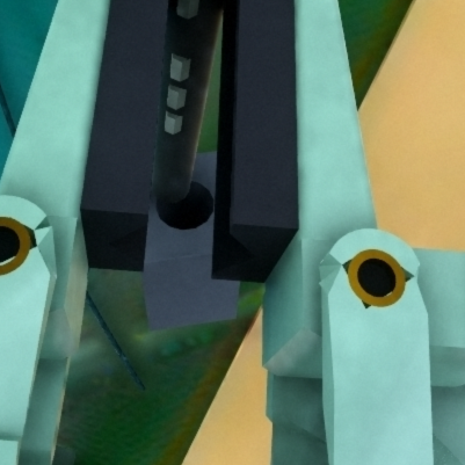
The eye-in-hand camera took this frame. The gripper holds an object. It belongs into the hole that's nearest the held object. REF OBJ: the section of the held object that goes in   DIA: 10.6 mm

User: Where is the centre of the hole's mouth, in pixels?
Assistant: (184, 204)

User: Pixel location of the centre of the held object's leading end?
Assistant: (169, 188)

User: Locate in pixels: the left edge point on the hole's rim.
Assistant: (155, 205)

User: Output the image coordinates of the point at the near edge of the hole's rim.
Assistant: (186, 229)

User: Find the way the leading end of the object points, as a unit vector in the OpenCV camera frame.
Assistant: [-0.12, 0.52, 0.84]

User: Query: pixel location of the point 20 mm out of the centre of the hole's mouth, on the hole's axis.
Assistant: (183, 159)

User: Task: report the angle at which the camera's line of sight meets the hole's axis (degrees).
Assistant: 32°

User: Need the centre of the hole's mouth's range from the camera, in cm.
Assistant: 17.7 cm

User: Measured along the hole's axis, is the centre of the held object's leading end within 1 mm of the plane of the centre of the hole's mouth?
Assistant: Yes

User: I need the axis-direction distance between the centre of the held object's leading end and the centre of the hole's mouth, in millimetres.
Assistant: 0.8 mm

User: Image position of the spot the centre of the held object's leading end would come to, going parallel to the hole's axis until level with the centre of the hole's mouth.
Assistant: (169, 189)

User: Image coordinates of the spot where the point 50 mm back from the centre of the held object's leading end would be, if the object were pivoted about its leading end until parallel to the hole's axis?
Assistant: (161, 53)

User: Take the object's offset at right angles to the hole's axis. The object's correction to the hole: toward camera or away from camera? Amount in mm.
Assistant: Toward camera, 4.8 mm.

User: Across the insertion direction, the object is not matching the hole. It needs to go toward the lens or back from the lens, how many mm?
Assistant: Toward the lens, 4.8 mm.

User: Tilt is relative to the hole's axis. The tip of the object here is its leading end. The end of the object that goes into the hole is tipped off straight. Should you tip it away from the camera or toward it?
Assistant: toward

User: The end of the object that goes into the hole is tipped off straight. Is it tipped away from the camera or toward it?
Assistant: away

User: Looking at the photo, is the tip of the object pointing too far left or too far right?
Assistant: It's pointing too far left.

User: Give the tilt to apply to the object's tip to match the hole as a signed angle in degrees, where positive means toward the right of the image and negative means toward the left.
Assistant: +5°
